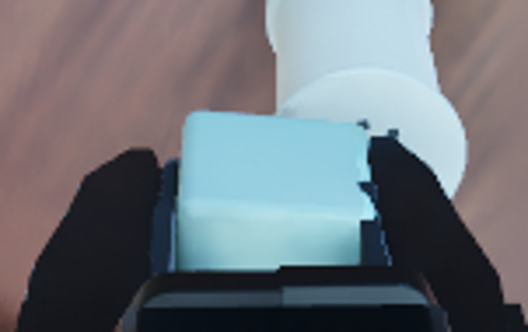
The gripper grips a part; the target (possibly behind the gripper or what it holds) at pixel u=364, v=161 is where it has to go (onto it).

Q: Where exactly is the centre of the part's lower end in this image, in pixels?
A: (268, 188)

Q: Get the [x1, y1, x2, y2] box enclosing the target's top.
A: [262, 71, 467, 245]

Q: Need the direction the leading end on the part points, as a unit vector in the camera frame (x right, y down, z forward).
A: [-0.06, -0.49, 0.87]

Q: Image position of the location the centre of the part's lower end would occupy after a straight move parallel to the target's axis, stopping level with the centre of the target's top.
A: (268, 163)

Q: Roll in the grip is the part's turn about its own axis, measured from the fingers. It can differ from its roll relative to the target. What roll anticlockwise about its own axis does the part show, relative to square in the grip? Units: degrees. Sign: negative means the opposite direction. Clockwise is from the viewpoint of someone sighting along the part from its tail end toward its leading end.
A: -5

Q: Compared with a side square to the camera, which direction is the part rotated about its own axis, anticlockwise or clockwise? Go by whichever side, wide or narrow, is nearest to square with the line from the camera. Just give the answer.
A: Clockwise

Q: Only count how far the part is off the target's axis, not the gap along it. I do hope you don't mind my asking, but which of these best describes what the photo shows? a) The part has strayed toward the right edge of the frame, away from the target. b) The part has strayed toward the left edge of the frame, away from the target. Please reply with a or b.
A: b

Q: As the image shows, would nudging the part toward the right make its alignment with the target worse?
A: No

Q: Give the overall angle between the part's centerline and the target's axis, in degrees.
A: 1°
